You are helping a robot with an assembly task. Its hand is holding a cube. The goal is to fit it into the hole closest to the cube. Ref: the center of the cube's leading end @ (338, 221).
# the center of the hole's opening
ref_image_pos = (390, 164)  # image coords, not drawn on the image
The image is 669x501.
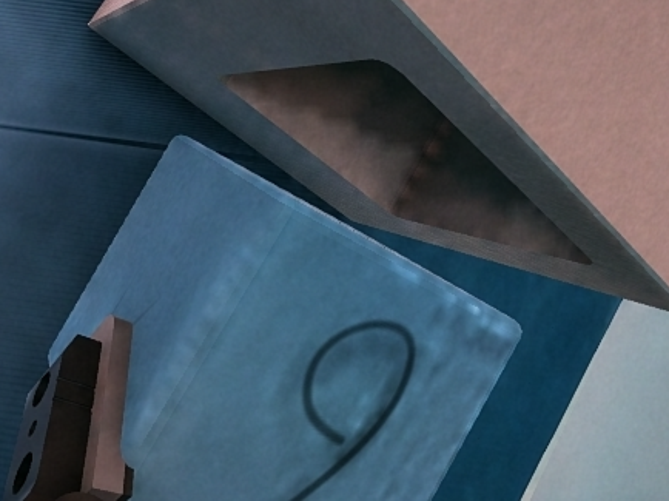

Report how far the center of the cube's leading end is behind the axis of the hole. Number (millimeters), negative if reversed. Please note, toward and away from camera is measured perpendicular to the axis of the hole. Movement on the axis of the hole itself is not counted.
+3
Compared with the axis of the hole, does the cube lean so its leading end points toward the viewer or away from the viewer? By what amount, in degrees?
Toward, 10°
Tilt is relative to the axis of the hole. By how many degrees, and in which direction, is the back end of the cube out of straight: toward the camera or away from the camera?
10°, away from the camera
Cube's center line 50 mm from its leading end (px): (236, 404)
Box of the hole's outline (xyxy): [212, 57, 601, 268]
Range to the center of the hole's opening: 15.0 cm
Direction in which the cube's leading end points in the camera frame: [0.49, -0.87, 0.01]
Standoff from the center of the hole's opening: 18 mm
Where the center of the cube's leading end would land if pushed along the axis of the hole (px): (374, 158)
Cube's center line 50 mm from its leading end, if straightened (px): (228, 410)
